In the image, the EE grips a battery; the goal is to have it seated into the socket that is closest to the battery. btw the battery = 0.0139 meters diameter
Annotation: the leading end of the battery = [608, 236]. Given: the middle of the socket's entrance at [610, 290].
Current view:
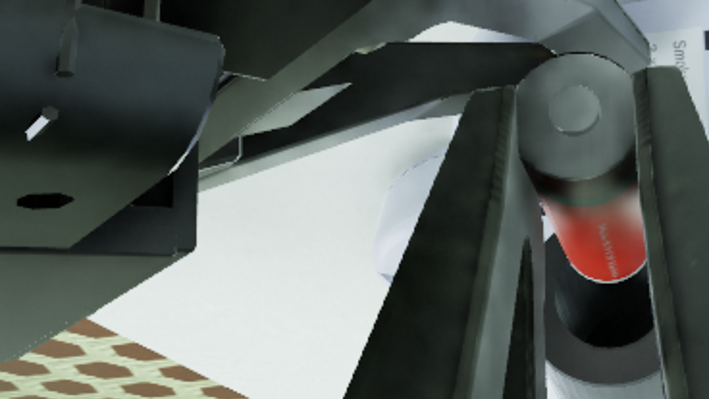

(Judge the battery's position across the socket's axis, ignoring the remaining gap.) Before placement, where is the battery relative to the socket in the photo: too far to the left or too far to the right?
It's too far to the right.

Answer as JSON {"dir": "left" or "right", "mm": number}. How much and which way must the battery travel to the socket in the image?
{"dir": "left", "mm": 1.6}

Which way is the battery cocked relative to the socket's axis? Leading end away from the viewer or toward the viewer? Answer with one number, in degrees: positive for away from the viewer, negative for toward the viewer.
14

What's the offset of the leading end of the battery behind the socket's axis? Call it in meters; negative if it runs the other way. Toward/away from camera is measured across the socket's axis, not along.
0.0046

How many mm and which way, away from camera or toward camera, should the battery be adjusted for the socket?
4.6 mm toward the camera.
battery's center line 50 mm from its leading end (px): [574, 108]
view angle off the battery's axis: 15 degrees
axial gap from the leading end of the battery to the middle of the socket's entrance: 0.0084 m
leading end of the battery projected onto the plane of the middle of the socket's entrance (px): [613, 261]
